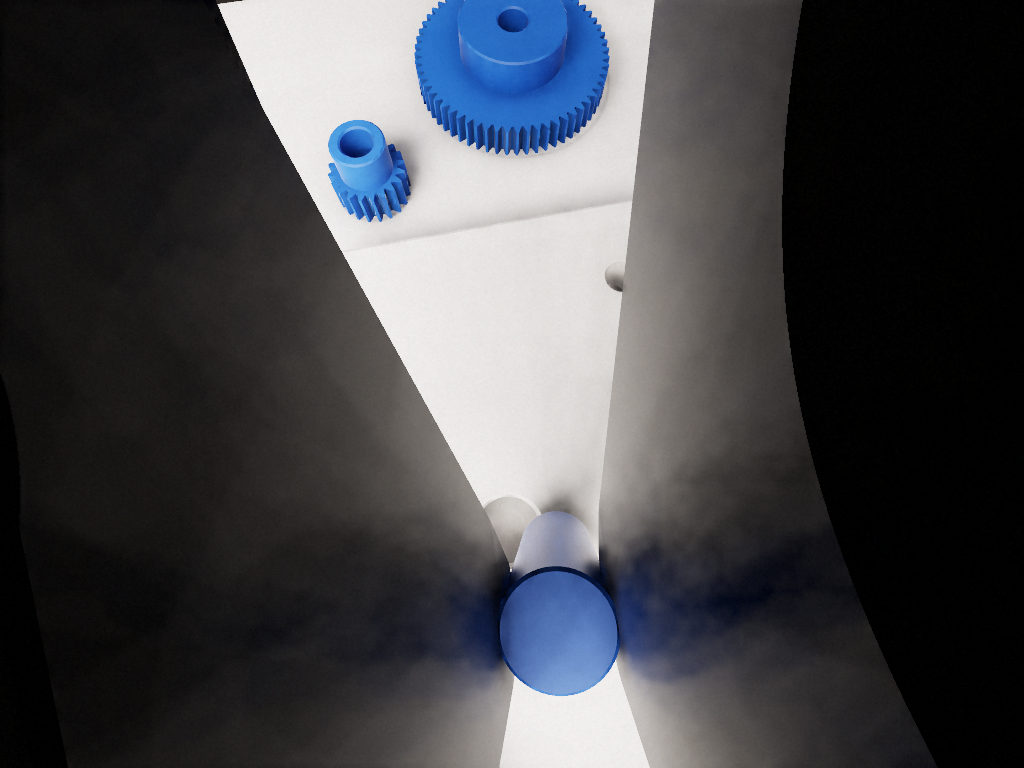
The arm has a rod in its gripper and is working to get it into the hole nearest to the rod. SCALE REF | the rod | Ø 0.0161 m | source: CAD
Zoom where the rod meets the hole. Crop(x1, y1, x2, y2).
crop(480, 450, 760, 730)
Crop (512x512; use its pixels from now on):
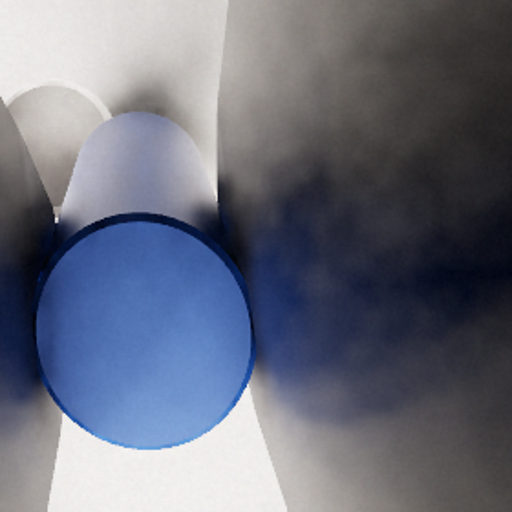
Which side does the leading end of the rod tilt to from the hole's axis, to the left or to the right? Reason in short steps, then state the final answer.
Leading end at (139, 177)
30 mm back along its center line: (141, 249)
If it were straight, that would be at (174, 197)
The difference has a component of 34.2 px to the left
At about 10.83 px/mm, that's 34.2 / 10.83 = 3.2 mm
Its back end leans asin(3.2 / 30) = 6° that way, so its leading end points to the right
=> Right
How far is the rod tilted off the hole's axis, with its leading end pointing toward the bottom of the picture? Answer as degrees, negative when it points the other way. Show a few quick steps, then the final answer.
Leading end at (139, 177)
30 mm back along its center line: (141, 249)
If it were straight, that would be at (174, 197)
The difference has a component of 52.4 px toward the bottom of the picture
At about 11.55 px/mm, that's 52.4 / 11.55 = 4.5 mm
Its back end leans asin(4.5 / 30) = 9° that way, so its leading end points toward the top of the picture
=> -9
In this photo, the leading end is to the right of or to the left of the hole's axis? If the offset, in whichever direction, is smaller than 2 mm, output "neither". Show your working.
Leading end at (139, 177), hole at (53, 147)
Gap along the axis ≈ 3.6 mm
Pushed straight in, it lands at (136, 175)
Its miss has a component of 83.1 px to the right
Scale that way ≈ 7.76 px/mm
Offset = 83.1 / 7.76 = 10.7 mm
=> Right
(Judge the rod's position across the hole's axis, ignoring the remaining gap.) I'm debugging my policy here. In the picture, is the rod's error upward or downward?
Downward
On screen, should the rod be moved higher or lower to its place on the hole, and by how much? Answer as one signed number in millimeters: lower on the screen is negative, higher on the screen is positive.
+3.4 mm
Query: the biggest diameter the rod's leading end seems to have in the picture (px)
134
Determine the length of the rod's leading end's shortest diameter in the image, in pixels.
128
